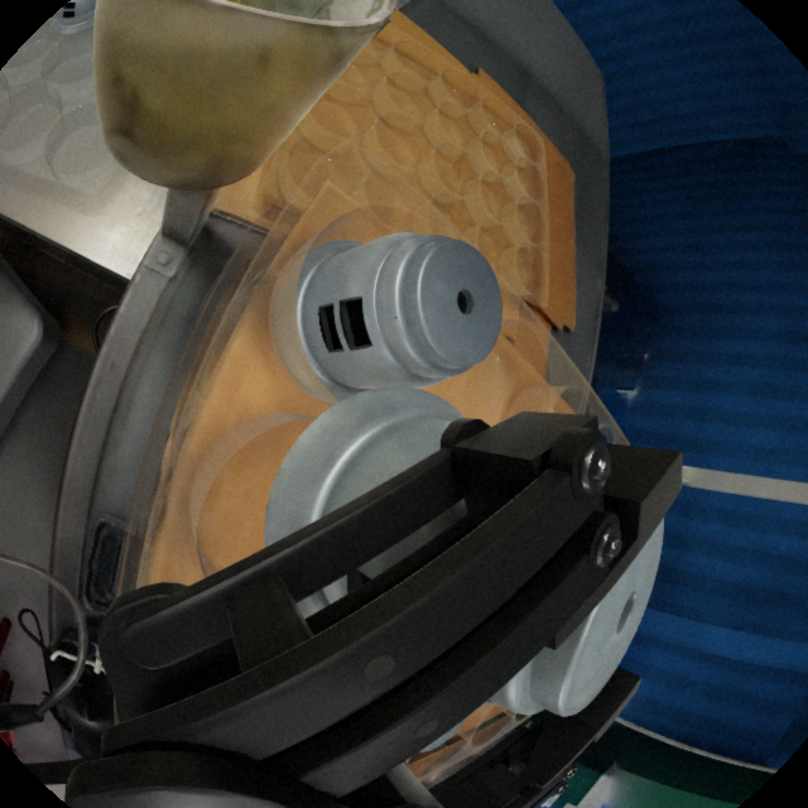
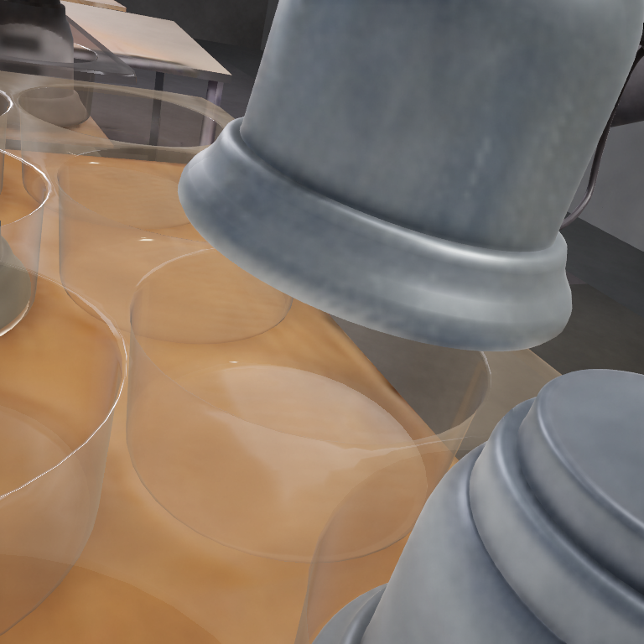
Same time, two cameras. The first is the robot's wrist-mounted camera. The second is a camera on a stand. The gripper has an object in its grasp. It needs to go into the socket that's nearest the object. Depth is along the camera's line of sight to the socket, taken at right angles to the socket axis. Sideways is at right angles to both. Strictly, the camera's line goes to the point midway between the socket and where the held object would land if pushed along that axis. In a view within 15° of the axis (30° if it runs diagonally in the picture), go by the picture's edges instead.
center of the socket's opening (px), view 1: [317, 536]
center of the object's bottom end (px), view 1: [393, 519]
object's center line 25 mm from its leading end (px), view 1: [442, 542]
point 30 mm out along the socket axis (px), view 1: [355, 567]
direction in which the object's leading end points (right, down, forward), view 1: [-0.60, -0.03, 0.80]
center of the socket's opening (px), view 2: [314, 325]
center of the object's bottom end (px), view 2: [374, 241]
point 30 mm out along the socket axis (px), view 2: [339, 227]
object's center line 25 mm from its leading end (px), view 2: [413, 137]
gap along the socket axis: 35.8 mm
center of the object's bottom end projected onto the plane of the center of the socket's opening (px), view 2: [339, 369]
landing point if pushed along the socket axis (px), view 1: [341, 491]
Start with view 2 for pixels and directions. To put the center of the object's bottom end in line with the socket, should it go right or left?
left
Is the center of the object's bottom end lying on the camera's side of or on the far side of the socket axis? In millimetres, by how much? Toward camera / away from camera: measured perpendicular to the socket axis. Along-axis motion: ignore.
camera's side, 19.9 mm
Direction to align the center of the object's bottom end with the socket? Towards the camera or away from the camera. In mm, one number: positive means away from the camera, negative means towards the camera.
19.9
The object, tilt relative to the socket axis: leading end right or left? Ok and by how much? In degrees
left, 5 deg
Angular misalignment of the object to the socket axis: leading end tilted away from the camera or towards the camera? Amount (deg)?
towards, 1 deg
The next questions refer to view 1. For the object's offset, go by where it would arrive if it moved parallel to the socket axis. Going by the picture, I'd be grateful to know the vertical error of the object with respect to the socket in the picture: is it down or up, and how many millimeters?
Up, 21.8 mm
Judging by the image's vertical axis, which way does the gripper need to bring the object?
Down
